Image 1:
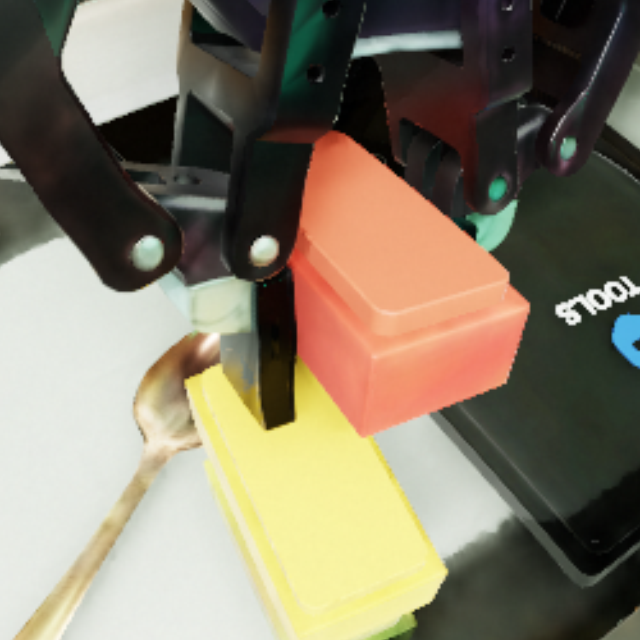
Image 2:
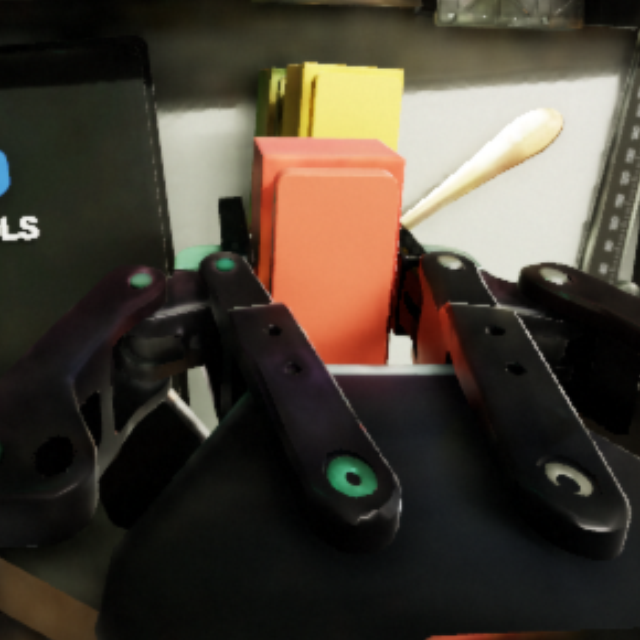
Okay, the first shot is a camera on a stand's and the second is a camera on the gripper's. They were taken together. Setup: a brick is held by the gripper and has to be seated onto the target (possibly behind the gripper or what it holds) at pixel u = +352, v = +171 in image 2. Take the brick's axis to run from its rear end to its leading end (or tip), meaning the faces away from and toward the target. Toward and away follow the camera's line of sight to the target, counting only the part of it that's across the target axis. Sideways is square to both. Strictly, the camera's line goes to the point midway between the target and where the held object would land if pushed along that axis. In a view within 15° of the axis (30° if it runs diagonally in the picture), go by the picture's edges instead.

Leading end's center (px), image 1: [347, 305]
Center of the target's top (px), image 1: [308, 458]
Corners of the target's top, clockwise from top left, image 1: [194, 371], [310, 330], [437, 558], [304, 615]
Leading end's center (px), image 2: [309, 252]
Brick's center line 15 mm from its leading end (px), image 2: [321, 279]
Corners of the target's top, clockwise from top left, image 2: [316, 70], [404, 76], [388, 269], [301, 266]
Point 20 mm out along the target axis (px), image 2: [383, 182]
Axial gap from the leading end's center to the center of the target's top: 17 mm
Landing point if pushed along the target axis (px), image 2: [291, 235]
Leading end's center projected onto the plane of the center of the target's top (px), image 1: [343, 355]
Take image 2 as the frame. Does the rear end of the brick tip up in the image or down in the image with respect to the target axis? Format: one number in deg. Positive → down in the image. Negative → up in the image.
10.9
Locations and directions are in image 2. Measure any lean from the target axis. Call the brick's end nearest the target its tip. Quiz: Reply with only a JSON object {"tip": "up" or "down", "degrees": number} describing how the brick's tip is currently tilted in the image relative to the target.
{"tip": "up", "degrees": 10.9}
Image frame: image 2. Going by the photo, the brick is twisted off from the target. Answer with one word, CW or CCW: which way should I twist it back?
CW
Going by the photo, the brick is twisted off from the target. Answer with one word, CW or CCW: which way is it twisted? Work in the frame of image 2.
CCW
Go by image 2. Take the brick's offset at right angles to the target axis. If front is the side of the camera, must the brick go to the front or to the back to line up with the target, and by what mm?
To the back, 6 mm.
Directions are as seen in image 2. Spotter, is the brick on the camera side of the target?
Yes
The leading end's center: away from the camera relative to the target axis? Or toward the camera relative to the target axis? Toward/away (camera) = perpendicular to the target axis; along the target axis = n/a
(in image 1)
Away
